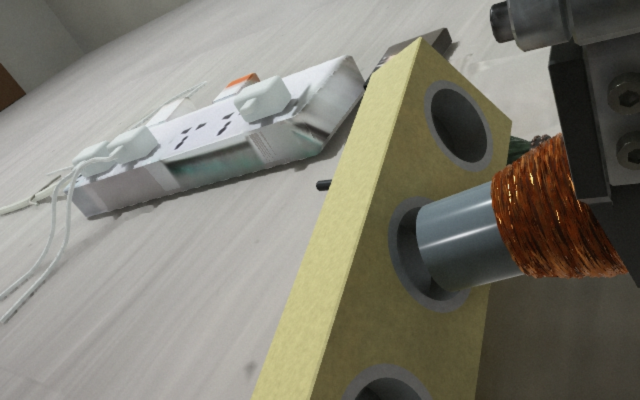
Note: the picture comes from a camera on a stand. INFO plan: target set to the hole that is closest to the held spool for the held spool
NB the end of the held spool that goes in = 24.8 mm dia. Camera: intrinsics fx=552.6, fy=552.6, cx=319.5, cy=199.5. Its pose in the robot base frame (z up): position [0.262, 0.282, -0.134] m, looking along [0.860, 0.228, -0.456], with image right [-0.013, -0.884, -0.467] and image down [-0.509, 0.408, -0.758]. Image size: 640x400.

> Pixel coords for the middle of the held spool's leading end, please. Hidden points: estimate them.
[441, 247]

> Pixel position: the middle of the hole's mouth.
[432, 252]

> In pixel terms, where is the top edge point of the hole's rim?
[415, 207]

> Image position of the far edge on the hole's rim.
[460, 242]

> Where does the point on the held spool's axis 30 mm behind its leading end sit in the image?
[548, 214]

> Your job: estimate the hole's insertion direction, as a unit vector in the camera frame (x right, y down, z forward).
[-0.58, 0.33, 0.75]

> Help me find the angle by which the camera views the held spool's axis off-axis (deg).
64 deg

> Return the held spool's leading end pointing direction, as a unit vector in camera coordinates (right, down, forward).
[-0.74, 0.32, 0.59]

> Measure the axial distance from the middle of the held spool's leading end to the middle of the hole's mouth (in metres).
0.0037 m

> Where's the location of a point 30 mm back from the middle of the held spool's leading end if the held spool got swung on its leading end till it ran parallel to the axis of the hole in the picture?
[536, 213]

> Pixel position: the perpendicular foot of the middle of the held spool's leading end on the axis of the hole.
[442, 249]

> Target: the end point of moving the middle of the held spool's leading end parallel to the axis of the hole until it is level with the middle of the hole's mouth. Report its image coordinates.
[431, 250]

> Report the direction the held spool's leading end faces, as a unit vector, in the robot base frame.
[0.36, 0.92, -0.16]

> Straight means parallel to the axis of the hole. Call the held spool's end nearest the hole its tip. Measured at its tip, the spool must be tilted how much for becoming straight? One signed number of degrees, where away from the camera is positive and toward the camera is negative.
+13°

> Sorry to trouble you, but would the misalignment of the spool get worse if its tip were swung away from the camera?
No

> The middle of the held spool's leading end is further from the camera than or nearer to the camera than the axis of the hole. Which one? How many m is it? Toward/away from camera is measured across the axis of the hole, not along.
nearer, 0.0002 m

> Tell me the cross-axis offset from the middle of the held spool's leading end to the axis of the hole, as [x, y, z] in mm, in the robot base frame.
[-0.2, -0.1, -0.6]

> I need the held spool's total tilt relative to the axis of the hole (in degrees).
13 deg
